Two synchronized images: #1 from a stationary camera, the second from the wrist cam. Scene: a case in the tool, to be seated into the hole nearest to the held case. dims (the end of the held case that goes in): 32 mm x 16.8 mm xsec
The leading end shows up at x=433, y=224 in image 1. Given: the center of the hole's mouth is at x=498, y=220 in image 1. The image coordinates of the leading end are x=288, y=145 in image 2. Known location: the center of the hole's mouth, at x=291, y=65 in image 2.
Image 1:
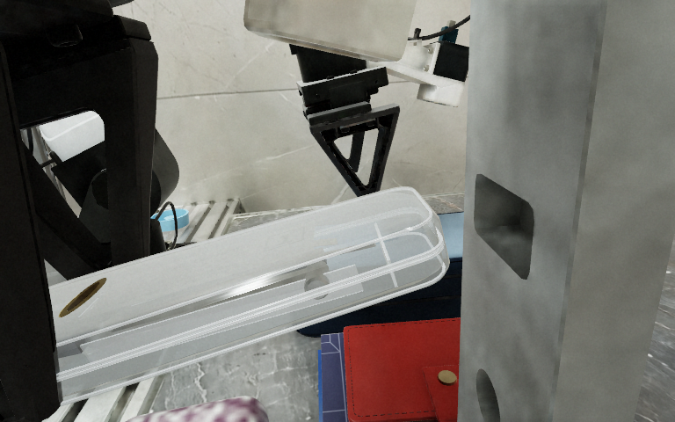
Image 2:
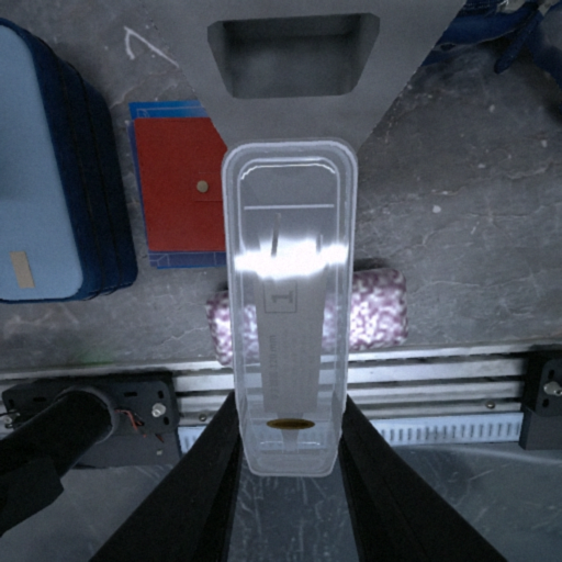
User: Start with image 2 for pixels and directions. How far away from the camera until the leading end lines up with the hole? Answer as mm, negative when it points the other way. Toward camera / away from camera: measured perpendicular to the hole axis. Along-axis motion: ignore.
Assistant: 0.2

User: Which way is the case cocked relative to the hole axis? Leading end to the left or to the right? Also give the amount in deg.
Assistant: left, 0.1°

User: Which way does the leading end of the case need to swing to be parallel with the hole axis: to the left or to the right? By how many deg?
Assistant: right, 0.1°

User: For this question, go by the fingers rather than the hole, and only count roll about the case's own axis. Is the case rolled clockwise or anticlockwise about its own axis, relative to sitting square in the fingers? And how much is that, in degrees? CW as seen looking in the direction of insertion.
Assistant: anticlockwise, 0.8°

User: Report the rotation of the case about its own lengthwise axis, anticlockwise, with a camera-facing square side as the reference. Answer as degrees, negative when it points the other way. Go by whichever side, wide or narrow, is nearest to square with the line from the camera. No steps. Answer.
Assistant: -1.0

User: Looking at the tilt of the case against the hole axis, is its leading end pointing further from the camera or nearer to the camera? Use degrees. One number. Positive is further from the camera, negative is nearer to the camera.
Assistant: -12.8

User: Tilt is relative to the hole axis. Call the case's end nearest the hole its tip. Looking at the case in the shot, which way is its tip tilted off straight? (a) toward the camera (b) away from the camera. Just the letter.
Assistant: a
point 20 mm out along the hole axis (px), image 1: x=419, y=226
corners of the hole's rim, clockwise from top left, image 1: x=475, y=170, x=535, y=206, x=528, y=285, x=473, y=229
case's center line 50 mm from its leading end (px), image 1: x=246, y=279
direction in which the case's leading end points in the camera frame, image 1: [0.96, -0.29, -0.06]
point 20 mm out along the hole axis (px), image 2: x=291, y=162
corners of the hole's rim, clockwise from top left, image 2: x=200, y=21, x=388, y=11, x=352, y=95, x=230, y=99
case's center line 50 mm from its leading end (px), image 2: x=289, y=320
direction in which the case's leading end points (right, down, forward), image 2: [-0.02, -0.92, -0.39]
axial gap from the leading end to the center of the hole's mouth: 16.2 mm
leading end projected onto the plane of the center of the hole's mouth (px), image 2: x=288, y=65
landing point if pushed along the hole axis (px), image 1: x=497, y=219
